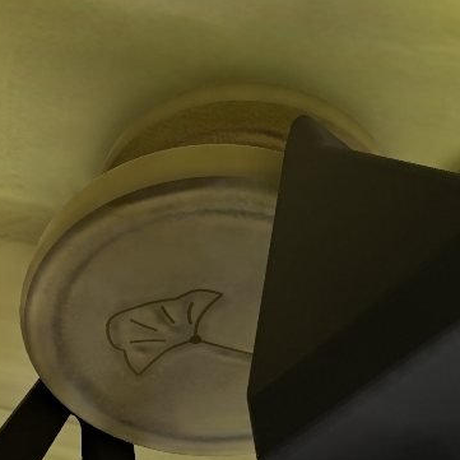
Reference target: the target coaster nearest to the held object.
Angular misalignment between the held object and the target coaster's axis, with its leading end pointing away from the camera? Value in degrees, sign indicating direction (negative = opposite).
0
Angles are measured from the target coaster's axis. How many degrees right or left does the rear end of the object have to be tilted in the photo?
7° left.
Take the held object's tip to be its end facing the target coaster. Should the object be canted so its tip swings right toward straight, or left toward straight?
Right
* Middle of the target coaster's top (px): (243,234)
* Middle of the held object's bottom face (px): (213,298)
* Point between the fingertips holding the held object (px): (195,252)
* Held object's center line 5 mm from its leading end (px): (215,318)
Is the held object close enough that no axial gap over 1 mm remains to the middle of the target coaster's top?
No
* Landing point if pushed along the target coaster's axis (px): (217,232)
